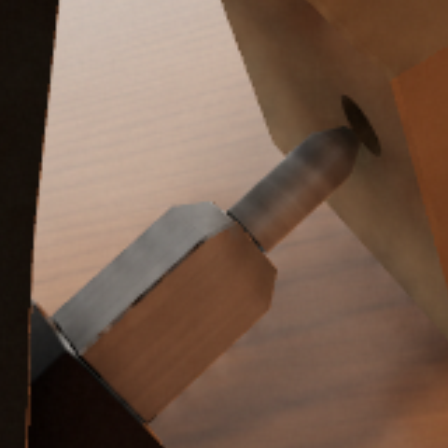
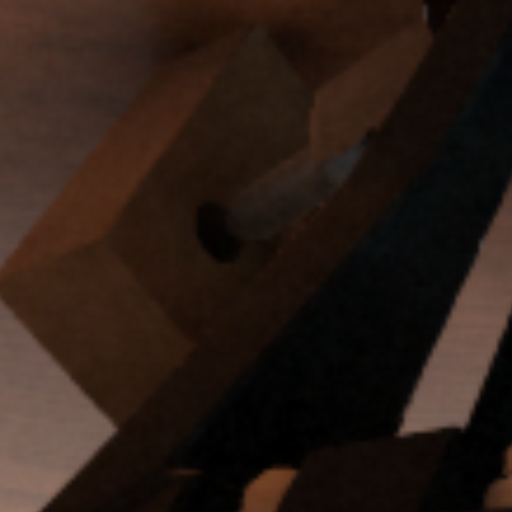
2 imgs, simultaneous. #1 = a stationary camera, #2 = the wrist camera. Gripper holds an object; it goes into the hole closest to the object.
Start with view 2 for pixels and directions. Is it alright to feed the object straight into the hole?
No. Swing the object's back end 9.2 deg toward the bottom of the picture and 7.4 deg to the near side, pivoting on its leading end. Move the object 0.16 cm to the near side. Then guide it straight in.
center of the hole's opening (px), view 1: (361,126)
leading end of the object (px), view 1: (354,133)
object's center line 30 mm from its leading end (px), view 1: (113,355)
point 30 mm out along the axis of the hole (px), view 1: (80,298)
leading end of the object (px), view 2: (232,228)
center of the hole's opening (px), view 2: (218,231)
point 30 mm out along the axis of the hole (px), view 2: (451,133)
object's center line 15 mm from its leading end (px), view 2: (340,157)
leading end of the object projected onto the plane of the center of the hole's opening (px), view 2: (228,230)
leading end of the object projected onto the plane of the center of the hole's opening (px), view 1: (359,130)
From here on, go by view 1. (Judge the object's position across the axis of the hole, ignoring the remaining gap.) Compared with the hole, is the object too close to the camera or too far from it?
Too far
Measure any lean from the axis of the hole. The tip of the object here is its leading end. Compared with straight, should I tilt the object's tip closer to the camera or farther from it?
Farther from the camera.
